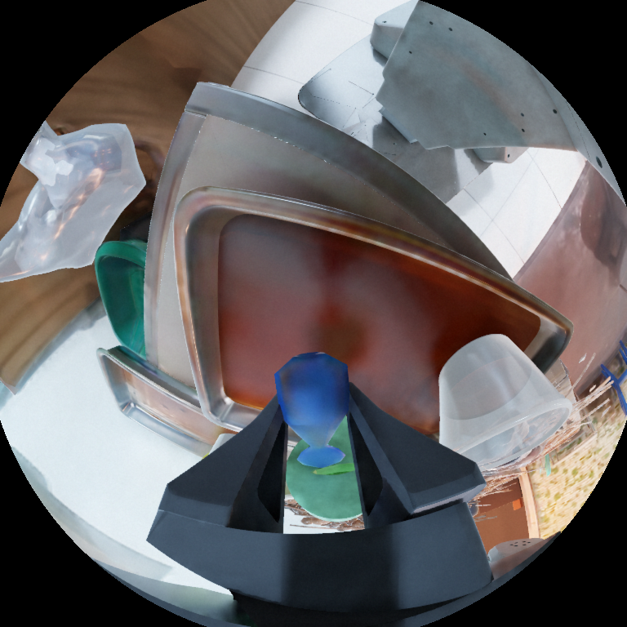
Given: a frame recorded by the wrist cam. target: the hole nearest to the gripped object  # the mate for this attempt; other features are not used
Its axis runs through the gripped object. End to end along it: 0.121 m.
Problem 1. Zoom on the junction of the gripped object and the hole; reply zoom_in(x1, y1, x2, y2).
zoom_in(260, 360, 390, 490)
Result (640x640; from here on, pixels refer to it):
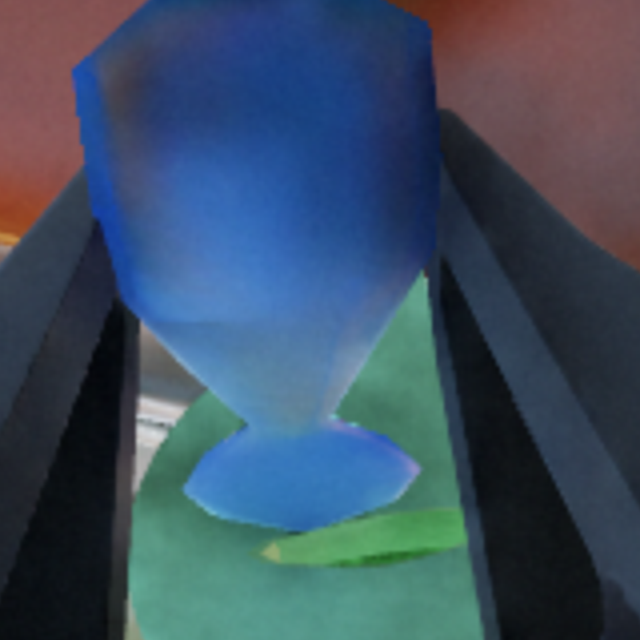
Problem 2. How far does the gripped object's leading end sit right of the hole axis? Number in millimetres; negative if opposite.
-12
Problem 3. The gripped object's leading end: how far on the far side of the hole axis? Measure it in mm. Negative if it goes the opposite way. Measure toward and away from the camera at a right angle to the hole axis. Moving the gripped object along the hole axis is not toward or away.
3
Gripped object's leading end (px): (307, 521)
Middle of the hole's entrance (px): (384, 539)
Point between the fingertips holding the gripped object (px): (274, 176)
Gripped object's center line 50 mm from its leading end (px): (293, 404)
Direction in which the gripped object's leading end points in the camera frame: [0.06, 0.82, 0.57]
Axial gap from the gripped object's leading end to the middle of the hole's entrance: 1 mm
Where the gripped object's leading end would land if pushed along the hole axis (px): (307, 524)
